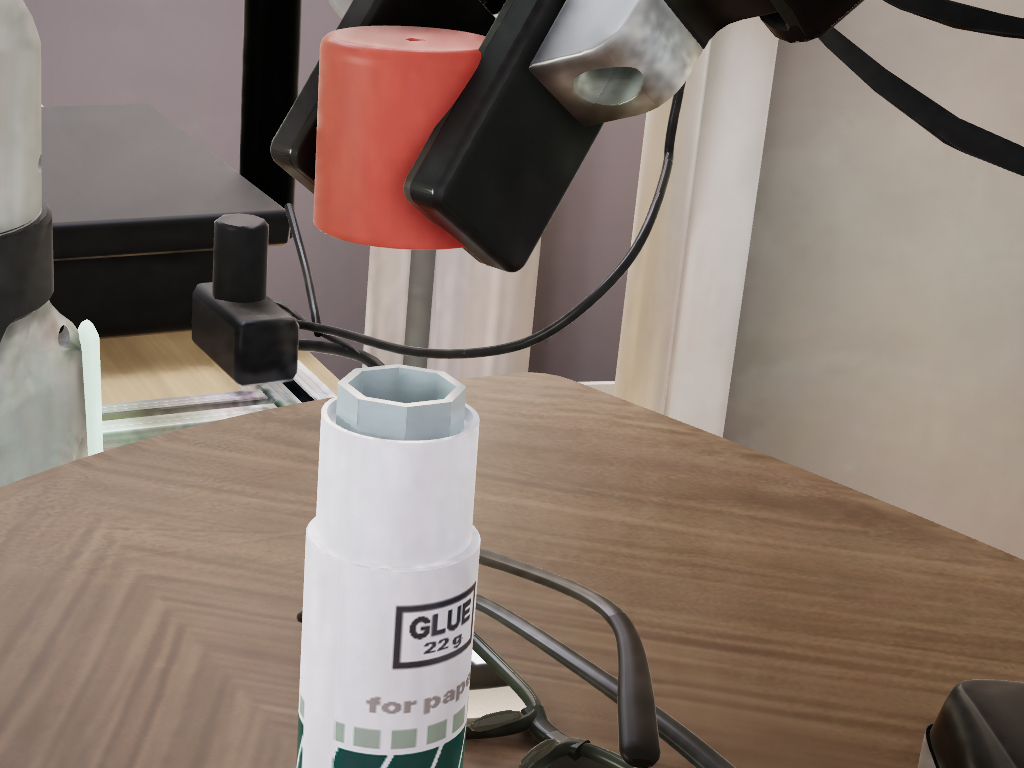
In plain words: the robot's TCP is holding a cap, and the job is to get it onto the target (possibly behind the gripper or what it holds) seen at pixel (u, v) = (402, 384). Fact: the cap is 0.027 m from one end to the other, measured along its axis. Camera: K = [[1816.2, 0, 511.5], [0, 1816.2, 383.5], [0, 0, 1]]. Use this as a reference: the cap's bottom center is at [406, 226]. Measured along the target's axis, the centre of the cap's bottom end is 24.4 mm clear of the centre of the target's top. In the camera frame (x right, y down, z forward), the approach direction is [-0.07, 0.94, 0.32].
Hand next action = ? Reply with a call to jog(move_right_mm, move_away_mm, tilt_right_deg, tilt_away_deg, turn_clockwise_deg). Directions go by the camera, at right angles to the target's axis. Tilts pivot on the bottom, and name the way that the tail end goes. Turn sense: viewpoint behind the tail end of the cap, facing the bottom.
jog(0.6, 2.0, 1, 0, 0)

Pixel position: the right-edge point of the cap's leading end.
[499, 231]

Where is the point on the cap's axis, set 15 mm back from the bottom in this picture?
[411, 121]

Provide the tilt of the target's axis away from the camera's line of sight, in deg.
71

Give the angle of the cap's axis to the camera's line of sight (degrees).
76

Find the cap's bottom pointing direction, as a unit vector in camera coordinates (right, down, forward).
[-0.06, 0.95, 0.32]

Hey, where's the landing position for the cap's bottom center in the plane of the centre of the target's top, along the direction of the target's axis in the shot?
[397, 389]

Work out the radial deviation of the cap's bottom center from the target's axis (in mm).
2.1
